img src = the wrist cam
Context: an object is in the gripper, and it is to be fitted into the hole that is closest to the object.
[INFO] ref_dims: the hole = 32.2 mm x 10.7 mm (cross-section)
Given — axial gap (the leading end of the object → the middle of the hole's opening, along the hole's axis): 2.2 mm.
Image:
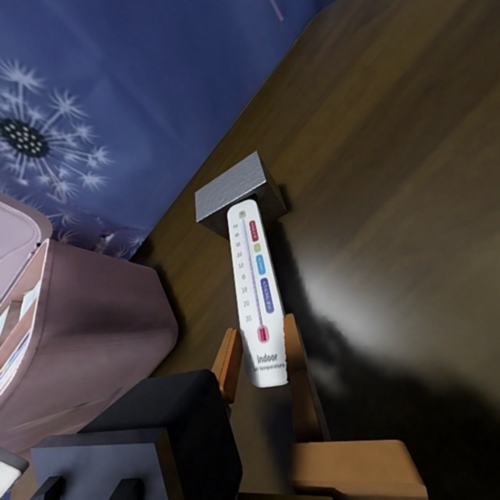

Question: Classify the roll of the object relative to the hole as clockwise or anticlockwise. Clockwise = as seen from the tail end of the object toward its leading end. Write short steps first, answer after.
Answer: Across its leading end, its midline runs from [232, 208] to [251, 201]
Matched to the hole, that would run from [233, 210] to [250, 199]
So it's rolled about 10° clockwise
Final answer: Clockwise

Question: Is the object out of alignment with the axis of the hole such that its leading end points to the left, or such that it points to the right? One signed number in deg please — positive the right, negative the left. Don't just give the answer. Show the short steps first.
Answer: Leading end at [241, 205]
50 mm back along its center line: [249, 247]
If it were straight, that would be at [250, 248]
The difference has a component of 0.9 px to the left
At about 1.17 px/mm, that's 0.9 / 1.17 = 0.8 mm
Its tail end leans asin(0.8 / 50) = 1° that way, so its leading end points to the right
Final answer: 1

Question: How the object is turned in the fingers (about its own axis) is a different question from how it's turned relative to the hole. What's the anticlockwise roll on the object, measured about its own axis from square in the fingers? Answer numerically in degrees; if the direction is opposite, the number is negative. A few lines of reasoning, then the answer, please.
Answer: Across its leading end, its midline runs from [232, 208] to [251, 201]
Square in the fingers, that would run from [232, 209] to [251, 200]
So it's rolled about 2° clockwise
Final answer: -2

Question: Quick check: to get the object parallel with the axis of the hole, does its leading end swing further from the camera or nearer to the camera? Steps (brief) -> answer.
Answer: If it were straight, the object would be seen about 49° from end-on
It's seen about 45° from end-on
Its tail end leans 49 - 45 = 4° nearer to the camera, so its leading end points further from the camera
Final answer: Nearer

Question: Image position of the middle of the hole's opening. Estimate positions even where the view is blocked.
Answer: [243, 203]

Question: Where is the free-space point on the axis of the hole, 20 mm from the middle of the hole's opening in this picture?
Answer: [246, 219]

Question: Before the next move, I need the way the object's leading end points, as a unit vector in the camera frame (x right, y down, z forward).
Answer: [-0.15, -0.85, 0.51]

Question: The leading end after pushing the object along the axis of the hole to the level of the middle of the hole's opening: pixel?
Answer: [241, 203]
